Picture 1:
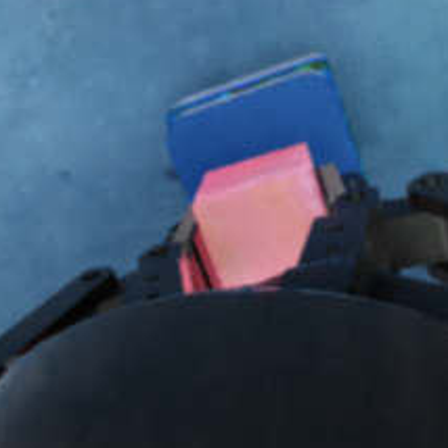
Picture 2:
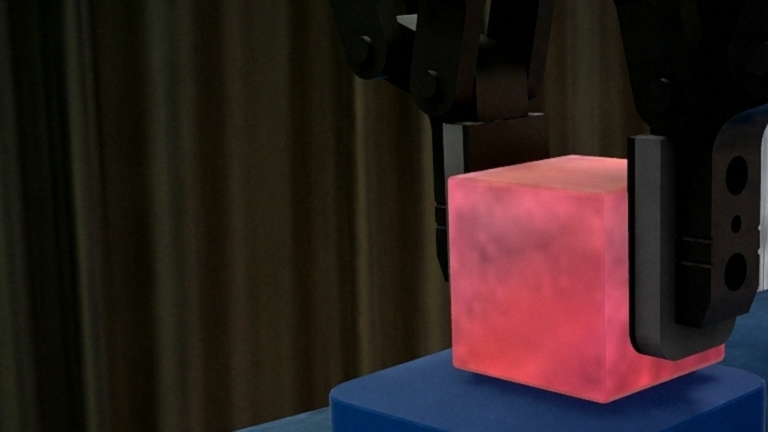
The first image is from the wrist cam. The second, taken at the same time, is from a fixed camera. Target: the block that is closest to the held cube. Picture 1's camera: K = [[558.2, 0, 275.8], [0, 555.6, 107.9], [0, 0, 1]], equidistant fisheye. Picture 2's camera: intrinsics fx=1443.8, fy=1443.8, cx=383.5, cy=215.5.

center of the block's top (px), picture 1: (271,178)
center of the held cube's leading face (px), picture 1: (270,204)
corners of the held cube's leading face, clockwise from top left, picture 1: (205,172), (305,141), (334,235), (238,263)
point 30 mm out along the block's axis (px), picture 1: (269,206)
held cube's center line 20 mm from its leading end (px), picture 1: (270,225)
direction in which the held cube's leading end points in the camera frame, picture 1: [0.00, -0.15, 0.99]
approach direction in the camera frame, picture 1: [0.01, -0.15, 0.99]
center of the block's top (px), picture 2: (546,385)
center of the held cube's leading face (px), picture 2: (588,364)
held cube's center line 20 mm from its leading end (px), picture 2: (586,256)
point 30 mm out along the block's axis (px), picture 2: (544,221)
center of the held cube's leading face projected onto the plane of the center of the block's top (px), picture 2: (588,377)
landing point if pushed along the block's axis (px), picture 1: (271,202)
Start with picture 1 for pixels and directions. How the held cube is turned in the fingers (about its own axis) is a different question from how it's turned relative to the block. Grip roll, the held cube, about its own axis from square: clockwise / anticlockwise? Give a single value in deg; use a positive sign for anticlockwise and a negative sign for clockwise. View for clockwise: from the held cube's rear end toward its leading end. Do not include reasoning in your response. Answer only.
0.4
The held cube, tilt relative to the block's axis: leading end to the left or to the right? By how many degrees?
0.6° left
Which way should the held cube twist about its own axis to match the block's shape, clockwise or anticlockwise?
anticlockwise
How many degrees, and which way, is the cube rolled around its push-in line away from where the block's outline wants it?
1.9° clockwise.
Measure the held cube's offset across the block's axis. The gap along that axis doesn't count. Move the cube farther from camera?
No
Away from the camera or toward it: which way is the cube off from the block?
away
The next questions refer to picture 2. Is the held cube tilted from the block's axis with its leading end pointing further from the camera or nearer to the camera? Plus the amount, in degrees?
0.6° nearer
